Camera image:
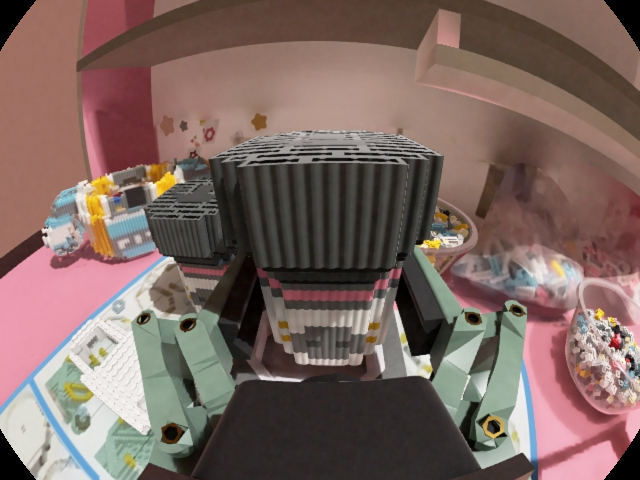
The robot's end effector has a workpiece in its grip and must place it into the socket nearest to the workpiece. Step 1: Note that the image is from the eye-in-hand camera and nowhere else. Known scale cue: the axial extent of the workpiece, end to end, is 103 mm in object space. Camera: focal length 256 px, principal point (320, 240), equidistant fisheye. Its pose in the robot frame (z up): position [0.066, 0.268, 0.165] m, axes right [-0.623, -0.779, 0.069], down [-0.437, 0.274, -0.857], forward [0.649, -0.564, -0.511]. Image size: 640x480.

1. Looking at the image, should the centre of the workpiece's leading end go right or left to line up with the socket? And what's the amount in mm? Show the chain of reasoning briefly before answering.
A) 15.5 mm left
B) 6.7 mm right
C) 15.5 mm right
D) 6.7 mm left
Lower end at (329, 328), socket at (316, 342)
Gap along the axis ≈ 5.2 mm
Pushed straight in, it lands at (329, 334)
Its miss has a component of 11.5 px right
Scale that way ≈ 1.72 px/mm
Offset = 11.5 / 1.72 = 6.7 mm
Answer: D
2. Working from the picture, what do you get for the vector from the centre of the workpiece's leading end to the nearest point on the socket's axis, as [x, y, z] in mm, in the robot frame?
[-0.3, 9.7, 0.0]
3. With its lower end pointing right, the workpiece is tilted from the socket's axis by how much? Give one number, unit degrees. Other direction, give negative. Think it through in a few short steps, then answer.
Lower end at (329, 328)
50 mm back along its center line: (329, 256)
If it were straight, that would be at (340, 258)
The difference has a component of 10.8 px left
At about 2.19 px/mm, that's 10.8 / 2.19 = 4.9 mm
Its tail end leans asin(4.9 / 50) = 6° that way, so its lower end points right
Answer: 6
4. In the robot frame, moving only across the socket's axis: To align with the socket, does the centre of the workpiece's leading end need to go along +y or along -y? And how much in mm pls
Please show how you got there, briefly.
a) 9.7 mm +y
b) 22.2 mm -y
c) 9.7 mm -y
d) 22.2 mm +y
Move right ≈ -6.7 mm, along [-0.70, -0.71, 0.00]
Move farther from the camera ≈ -7.1 mm, along [0.71, -0.70, 0.00]
y: -6.7 × -0.71 + -7.1 × -0.7 = 9.7 mm
Answer: a
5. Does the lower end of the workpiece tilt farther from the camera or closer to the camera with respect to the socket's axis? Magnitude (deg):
1° closer
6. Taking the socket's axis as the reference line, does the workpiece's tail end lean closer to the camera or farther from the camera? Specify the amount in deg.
1° farther
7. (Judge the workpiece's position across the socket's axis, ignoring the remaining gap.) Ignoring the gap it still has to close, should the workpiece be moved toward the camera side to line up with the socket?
Yes
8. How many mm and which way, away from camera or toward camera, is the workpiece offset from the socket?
7.1 mm away from the camera.
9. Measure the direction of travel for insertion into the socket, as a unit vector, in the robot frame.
[0.00, 0.00, -1.00]
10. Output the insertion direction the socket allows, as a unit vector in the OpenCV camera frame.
[-0.07, 0.86, 0.51]
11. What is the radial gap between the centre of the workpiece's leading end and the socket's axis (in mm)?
9.7
